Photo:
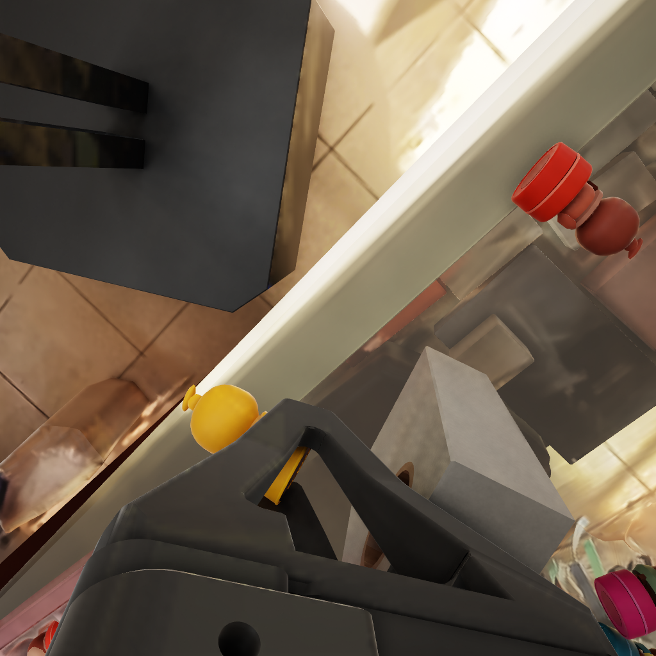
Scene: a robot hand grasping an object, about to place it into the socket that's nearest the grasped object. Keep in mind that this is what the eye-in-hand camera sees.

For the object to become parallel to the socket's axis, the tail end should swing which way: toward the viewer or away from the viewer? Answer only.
toward
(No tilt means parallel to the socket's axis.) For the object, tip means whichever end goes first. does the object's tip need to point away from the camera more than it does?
yes
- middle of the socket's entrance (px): (386, 517)
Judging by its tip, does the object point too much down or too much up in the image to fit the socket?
down
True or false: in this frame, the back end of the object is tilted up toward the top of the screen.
True
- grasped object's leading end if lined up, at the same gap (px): (296, 472)
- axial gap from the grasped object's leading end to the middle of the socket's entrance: 25.3 mm
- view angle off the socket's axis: 77.8°
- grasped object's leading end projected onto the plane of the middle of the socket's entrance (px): (388, 509)
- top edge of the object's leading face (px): (322, 425)
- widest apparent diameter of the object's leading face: 91 px
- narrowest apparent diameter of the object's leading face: 4 px
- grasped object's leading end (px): (300, 464)
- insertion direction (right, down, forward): [0.90, 0.44, -0.04]
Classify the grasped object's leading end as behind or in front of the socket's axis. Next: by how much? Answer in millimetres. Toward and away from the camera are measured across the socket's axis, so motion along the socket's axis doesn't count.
behind, 1.7 mm
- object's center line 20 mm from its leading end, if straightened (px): (231, 430)
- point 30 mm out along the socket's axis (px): (280, 464)
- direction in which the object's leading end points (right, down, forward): [0.87, 0.48, -0.13]
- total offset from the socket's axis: 2.7 mm
